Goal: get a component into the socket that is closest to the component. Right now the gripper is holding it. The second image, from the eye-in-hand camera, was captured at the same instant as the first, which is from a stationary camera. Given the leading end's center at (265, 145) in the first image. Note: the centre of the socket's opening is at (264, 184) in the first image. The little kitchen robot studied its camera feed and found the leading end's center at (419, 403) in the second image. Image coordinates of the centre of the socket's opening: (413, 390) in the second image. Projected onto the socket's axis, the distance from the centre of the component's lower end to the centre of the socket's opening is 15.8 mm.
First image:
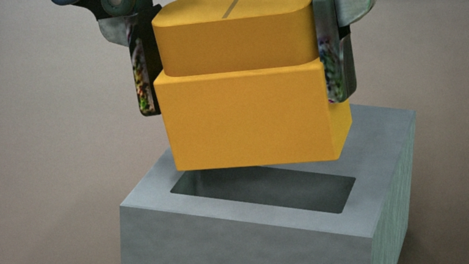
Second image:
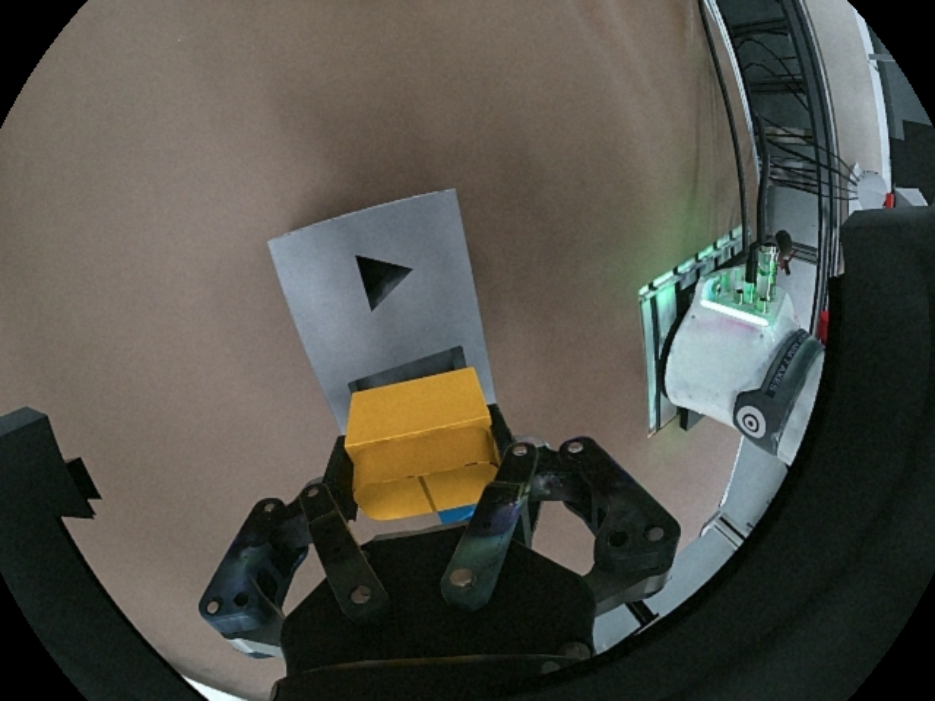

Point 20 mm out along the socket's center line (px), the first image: (265, 136)
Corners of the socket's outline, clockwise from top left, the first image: (194, 158), (356, 177), (341, 214), (168, 192)
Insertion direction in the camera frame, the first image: [-0.01, 0.93, 0.37]
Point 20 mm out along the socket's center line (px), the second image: (421, 408)
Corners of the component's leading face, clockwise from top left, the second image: (351, 392), (473, 366), (482, 413), (371, 436)
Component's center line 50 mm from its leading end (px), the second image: (426, 481)
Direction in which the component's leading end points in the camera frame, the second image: [-0.16, -0.52, 0.84]
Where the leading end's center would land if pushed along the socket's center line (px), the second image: (412, 389)
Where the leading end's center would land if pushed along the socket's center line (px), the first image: (264, 184)
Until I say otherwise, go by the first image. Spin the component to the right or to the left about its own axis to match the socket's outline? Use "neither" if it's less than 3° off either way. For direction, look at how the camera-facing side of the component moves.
neither
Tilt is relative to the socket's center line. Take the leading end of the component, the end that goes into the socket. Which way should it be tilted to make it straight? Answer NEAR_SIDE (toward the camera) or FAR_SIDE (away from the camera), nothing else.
NEAR_SIDE
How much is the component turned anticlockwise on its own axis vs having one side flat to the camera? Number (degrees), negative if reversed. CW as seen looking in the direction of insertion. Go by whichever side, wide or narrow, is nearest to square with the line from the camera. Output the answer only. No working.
-19
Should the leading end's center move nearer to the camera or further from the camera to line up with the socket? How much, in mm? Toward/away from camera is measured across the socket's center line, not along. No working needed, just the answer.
Nearer, 0.5 mm
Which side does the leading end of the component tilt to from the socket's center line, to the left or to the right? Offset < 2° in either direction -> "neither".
Right
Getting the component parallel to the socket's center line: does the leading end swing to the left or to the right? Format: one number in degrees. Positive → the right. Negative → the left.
-13
